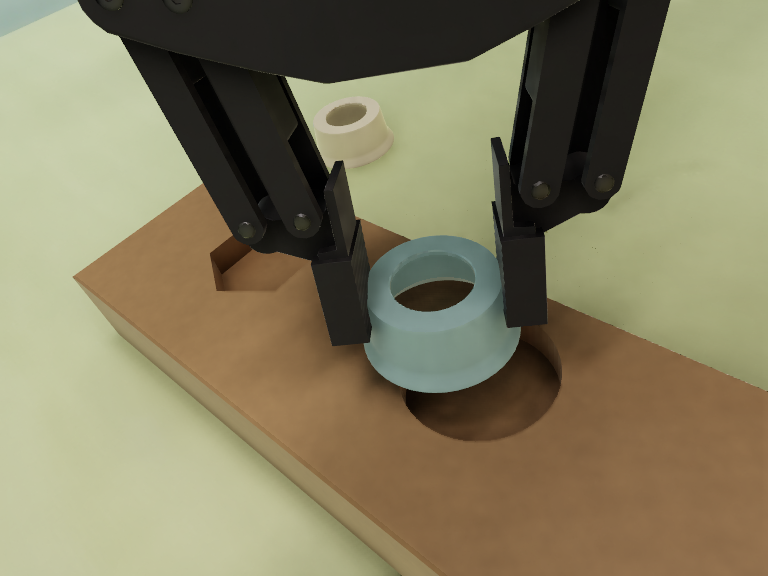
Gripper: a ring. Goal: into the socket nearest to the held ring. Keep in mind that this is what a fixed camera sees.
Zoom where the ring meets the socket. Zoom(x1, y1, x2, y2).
zoom(310, 90, 670, 450)
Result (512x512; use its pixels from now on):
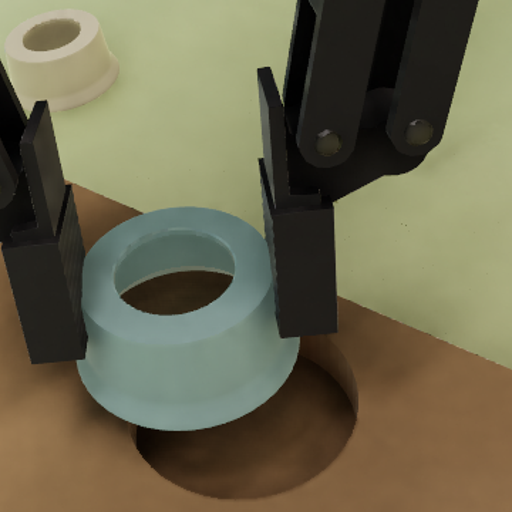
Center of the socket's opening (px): [238, 396]
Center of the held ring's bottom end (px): [185, 339]
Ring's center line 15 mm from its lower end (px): [174, 273]
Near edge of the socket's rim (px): [259, 498]
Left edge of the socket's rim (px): [125, 415]
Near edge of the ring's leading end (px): [200, 430]
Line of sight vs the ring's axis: 42°
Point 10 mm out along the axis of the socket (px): [232, 357]
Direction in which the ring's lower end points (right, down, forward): [0.18, 0.71, 0.69]
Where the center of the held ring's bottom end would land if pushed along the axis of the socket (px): [191, 366]
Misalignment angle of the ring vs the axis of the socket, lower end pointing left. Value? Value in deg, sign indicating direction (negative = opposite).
1
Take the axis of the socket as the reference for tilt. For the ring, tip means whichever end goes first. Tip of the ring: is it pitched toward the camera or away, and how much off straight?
Toward, 2°
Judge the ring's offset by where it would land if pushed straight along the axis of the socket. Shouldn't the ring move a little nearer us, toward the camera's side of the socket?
Yes
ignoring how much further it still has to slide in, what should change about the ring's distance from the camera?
make it closer
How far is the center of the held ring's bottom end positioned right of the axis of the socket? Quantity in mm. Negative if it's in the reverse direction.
-6.6
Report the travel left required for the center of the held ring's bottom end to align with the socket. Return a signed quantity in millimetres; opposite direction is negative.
-6.6
